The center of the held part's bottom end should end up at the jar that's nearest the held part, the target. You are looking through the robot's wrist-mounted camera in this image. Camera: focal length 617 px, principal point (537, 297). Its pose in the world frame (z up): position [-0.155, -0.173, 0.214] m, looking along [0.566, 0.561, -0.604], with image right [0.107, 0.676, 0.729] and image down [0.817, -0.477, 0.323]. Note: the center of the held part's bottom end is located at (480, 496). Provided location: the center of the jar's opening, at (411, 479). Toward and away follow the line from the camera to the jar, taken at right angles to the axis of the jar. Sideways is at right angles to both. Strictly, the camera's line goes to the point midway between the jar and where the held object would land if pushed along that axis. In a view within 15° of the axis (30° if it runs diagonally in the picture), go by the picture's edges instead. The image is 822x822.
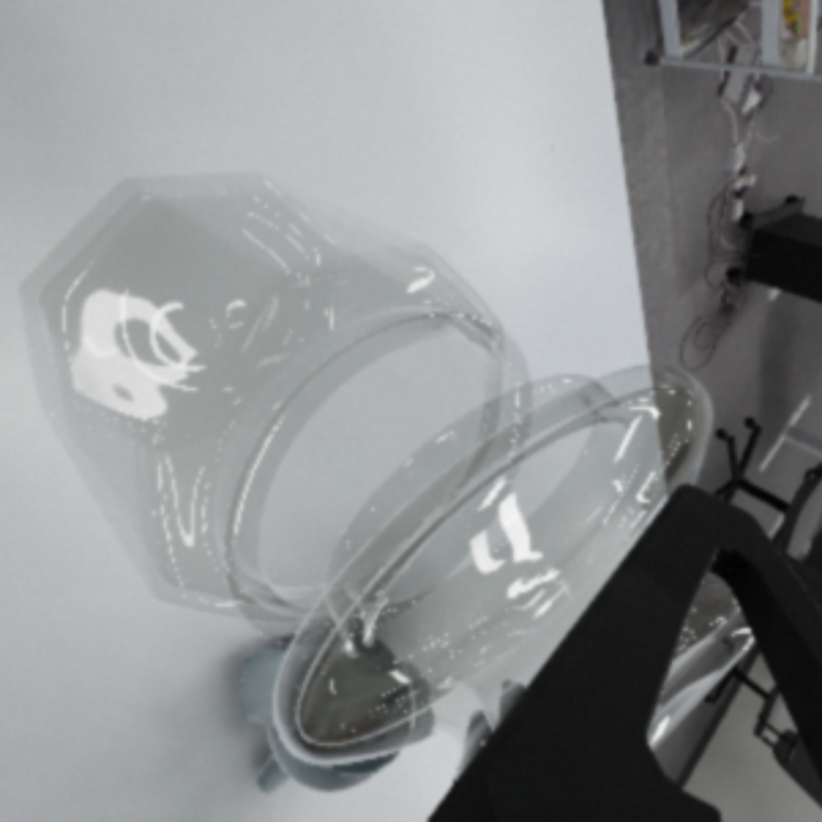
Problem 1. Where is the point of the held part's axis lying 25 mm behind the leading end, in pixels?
(553, 595)
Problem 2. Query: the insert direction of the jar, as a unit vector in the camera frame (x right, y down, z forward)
[-0.73, -0.32, 0.60]
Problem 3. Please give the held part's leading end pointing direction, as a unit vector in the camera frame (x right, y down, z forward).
[-0.61, -0.59, 0.53]
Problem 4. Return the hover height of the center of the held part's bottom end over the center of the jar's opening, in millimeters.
36.5
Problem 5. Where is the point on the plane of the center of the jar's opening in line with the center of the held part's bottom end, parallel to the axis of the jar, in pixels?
(381, 420)
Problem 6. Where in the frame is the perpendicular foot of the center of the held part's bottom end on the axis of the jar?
(504, 555)
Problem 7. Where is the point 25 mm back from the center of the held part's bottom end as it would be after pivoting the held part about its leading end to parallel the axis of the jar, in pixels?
(569, 565)
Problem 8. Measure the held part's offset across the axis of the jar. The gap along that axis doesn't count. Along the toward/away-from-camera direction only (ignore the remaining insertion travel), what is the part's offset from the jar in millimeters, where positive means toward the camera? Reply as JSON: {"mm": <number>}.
{"mm": 24.0}
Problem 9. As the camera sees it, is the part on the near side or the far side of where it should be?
the near side
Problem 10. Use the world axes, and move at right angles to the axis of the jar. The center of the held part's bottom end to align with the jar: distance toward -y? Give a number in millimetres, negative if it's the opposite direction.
-2.4
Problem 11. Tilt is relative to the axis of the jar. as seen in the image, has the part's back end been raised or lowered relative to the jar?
it's been lowered.
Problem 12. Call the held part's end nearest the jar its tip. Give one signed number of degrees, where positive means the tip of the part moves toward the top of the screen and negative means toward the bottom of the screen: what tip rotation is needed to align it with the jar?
-14
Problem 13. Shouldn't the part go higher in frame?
No
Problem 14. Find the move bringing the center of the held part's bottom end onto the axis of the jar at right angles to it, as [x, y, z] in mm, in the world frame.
[24.8, 2.4, 0.0]
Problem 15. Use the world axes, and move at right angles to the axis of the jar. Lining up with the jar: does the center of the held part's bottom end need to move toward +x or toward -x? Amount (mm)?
24.8 mm +x
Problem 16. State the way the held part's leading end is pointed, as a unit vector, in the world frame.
[-0.25, 0.16, -0.95]
